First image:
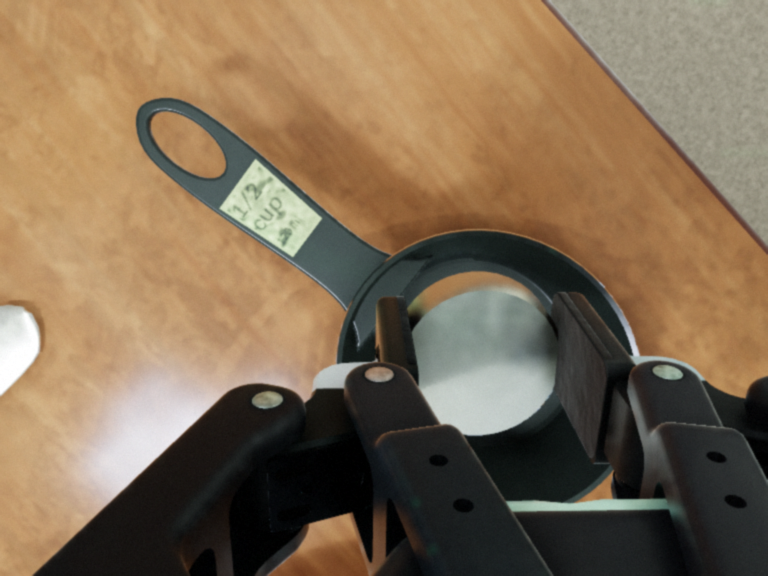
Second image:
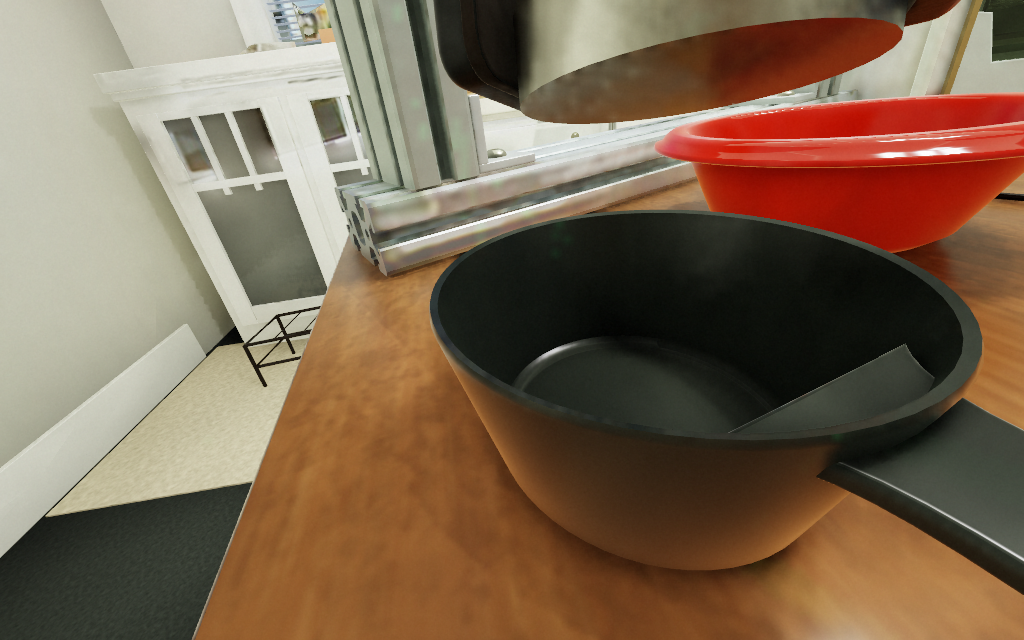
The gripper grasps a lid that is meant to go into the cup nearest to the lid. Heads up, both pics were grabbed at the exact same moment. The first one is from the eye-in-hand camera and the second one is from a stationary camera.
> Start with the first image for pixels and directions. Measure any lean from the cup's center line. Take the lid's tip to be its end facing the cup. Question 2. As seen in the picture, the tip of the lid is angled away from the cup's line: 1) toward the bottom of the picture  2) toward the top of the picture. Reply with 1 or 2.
2
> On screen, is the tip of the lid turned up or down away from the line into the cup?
up
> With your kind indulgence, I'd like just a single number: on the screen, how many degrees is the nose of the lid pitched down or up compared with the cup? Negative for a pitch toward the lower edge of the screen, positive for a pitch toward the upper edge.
+11°
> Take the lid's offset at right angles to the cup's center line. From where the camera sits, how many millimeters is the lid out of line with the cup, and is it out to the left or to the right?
7 mm, to the left
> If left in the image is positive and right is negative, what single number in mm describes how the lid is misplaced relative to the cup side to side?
+7 mm
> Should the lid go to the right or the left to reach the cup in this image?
The right
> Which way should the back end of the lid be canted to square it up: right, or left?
It should be canted left.
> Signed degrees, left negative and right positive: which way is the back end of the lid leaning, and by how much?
+5°
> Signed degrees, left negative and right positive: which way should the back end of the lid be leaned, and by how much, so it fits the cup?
-5°
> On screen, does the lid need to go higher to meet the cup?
No
